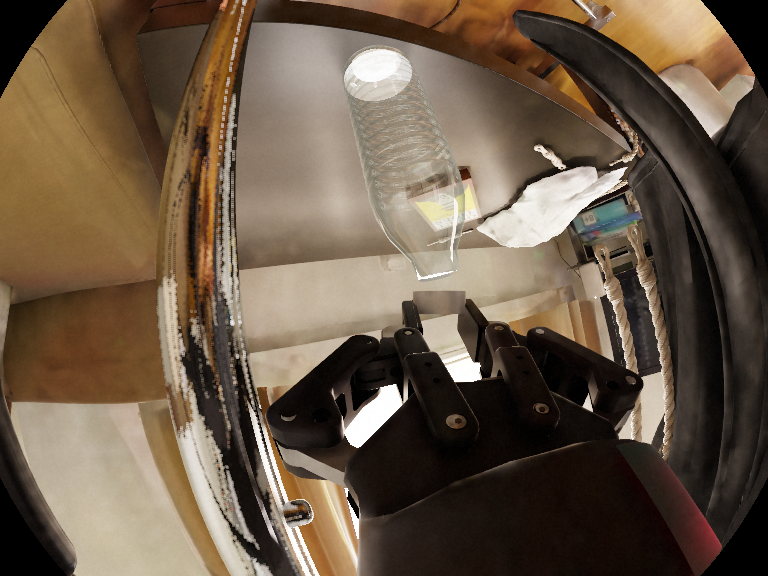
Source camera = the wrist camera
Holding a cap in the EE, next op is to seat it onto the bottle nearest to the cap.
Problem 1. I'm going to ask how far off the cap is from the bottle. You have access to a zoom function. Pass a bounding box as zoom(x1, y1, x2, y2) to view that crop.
zoom(390, 230, 490, 330)
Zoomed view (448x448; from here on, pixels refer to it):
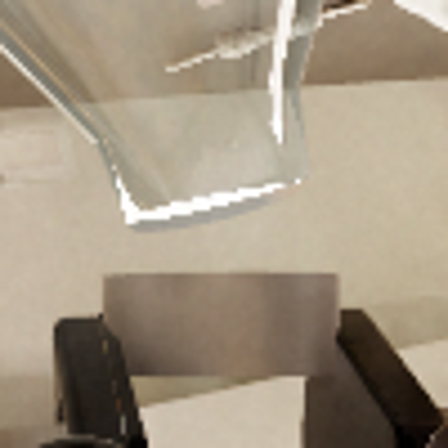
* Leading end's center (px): [220, 275]
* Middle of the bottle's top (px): [220, 204]
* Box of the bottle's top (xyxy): [127, 172, 313, 232]
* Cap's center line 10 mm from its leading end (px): [220, 356]
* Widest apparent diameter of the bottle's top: 192 px
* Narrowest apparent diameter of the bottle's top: 35 px
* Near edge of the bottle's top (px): [216, 185]
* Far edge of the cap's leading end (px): [224, 279]
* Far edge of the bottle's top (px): [224, 220]
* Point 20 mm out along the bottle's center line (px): [258, 352]
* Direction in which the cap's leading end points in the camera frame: [0.00, -1.00, 0.04]
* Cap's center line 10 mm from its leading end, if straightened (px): [239, 353]
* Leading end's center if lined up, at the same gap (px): [239, 277]
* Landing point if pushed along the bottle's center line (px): [200, 199]
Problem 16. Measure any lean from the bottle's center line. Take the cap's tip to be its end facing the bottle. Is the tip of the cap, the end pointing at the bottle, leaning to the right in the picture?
Yes
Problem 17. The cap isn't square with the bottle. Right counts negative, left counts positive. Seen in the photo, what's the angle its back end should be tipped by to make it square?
-14°
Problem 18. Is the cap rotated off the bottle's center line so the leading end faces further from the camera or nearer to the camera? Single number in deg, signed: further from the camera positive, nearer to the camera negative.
-5
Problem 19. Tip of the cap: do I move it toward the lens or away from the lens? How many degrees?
Away from the lens, 5°
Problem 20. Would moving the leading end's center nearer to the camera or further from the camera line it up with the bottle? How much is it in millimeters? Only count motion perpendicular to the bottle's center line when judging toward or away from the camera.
Hard to tell from this view: probably between 4.0 mm nearer and 10.0 mm further. I'd look again from closer, or from another side.
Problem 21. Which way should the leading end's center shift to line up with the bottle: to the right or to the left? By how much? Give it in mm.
Right, 2.3 mm
